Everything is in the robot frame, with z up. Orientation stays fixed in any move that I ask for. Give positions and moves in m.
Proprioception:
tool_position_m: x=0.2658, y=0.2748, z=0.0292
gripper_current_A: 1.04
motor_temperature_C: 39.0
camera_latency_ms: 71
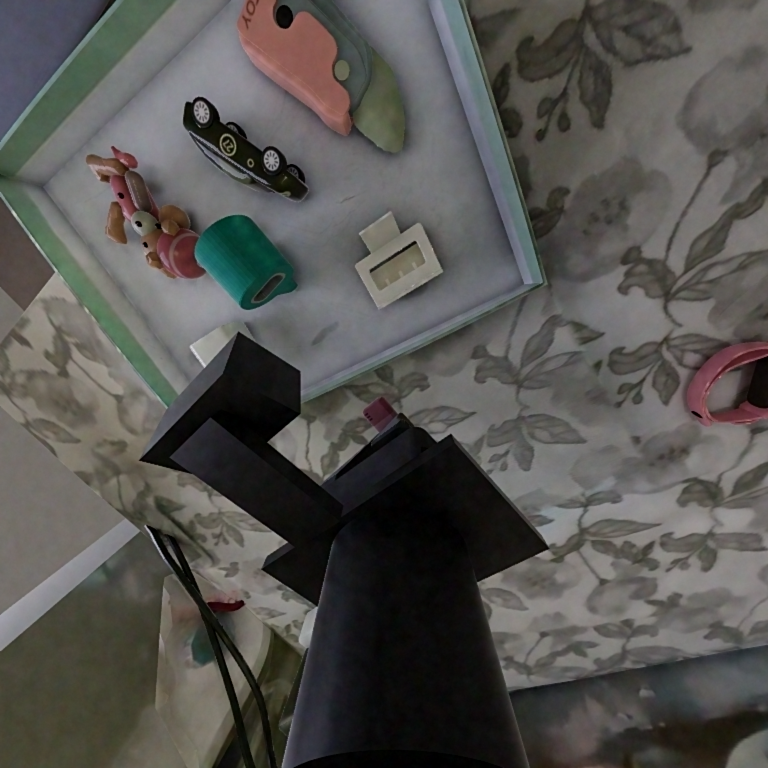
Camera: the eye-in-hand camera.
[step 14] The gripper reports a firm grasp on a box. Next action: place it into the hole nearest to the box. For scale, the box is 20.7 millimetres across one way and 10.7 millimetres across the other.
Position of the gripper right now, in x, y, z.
x=0.2658, y=0.2748, z=0.0292
